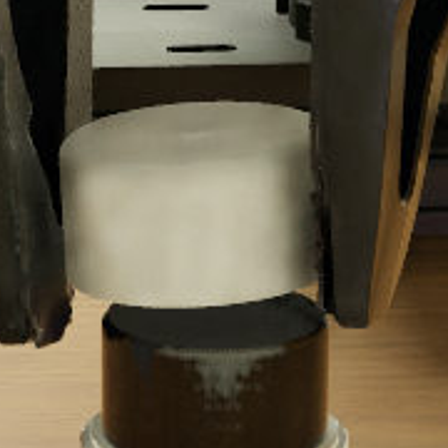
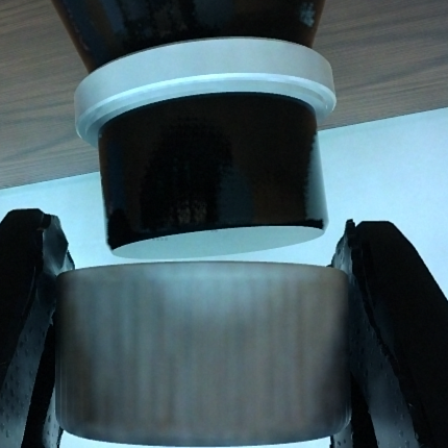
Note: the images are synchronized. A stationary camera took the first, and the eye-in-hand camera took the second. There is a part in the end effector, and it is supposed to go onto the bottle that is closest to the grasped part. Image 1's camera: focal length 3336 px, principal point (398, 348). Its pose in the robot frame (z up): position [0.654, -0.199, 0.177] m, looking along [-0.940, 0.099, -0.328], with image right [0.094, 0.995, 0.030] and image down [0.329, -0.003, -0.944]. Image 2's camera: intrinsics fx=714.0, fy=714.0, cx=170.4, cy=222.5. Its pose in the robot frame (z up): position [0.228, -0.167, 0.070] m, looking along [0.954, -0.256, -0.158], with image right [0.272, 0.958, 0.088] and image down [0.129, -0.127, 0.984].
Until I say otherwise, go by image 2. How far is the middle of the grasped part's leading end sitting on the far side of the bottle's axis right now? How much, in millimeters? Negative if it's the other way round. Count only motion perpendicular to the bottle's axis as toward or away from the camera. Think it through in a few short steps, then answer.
Image 2: leading end at (200, 276), bottle at (217, 244)
Image 1: leading end at (203, 267), bottle at (216, 313)
Let g be the gap along the axis, d the offset away from image 2's camera, and s the offset to the right in image 2
s ≈ -2.2 mm
In image 2 it looks 3.2 mm out along the axis: 0.99 g + 0.12 d = 3.2
In image 1 it looks 5.1 mm out along the axis: 0.95 g - 0.31 d - 0.05 s = 5.1
Solving: g = 3.8 mm, d = -4.5 mm
So: -4.5

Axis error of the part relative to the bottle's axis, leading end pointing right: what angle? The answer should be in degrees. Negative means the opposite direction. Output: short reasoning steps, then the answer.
Leading end at (200, 276)
10 mm back along its center line: (201, 372)
If it were straight, that would be at (209, 372)
The difference has a component of 7.9 px left
At about 9.63 px/mm, that's 7.9 / 9.63 = 0.8 mm
Its tail end leans asin(0.8 / 10) = 5° that way, so its leading end points right
So: 5

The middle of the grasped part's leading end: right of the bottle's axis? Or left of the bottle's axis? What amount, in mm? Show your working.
Leading end at (200, 276), bottle at (217, 244)
Gap along the axis ≈ 3.8 mm
Pushed straight on, it lands at (197, 241)
Its miss has a component of 19.9 px left
Scale that way ≈ 9.11 px/mm
Offset = 19.9 / 9.11 = 2.2 mm
So: 2.2 mm left

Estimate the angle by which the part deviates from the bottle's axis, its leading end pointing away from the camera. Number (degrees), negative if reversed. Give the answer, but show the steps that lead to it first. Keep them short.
If it were straight, the part would be seen about 85° from end-on
It's seen about 85° from end-on
Its tail end leans 85 - 85 = 0°
So: 0
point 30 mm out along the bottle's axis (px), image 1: (219, 47)
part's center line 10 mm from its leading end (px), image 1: (197, 180)
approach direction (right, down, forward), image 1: [-0.03, 0.94, 0.33]
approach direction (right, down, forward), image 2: [-0.09, -0.98, 0.16]
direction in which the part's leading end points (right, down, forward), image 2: [-0.01, -0.99, 0.17]
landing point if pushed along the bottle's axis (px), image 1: (203, 299)

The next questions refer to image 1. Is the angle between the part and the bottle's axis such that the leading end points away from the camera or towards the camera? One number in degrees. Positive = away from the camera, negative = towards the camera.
-2

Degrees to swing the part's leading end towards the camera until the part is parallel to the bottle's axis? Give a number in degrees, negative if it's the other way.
-2
